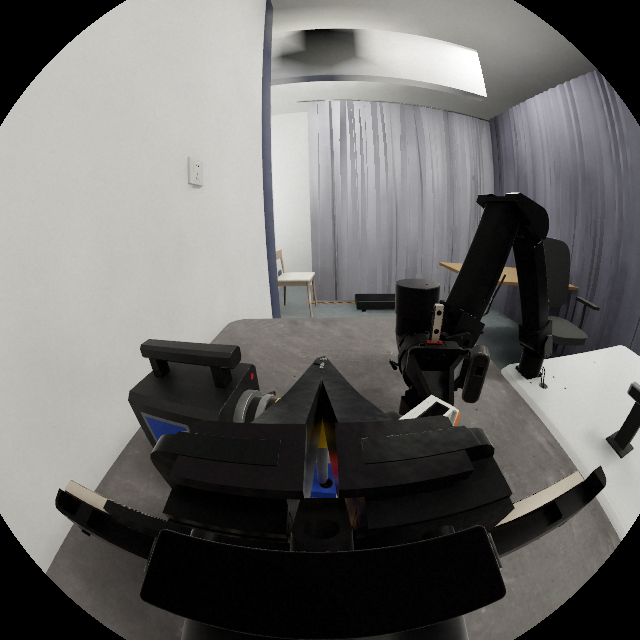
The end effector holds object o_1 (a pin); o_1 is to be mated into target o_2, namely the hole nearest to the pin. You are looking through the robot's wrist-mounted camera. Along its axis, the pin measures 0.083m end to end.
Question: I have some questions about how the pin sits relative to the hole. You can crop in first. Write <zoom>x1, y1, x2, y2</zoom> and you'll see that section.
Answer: <zoom>270, 420, 370, 520</zoom>
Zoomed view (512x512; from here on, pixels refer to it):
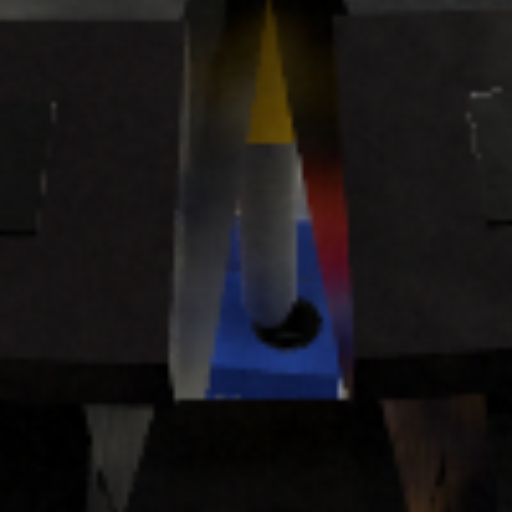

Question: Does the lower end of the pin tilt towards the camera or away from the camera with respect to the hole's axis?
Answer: Away

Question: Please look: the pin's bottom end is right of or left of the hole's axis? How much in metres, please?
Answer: Left, 0.0024 m

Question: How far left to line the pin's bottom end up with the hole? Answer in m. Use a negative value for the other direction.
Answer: -0.0024
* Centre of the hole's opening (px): (287, 323)
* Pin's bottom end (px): (268, 315)
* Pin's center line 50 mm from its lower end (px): (264, 98)
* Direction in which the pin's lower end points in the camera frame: [0.02, 0.90, 0.43]
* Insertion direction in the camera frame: [0.03, 0.93, 0.37]
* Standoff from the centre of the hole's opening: 0.0010 m
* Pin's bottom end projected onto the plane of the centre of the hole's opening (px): (269, 319)
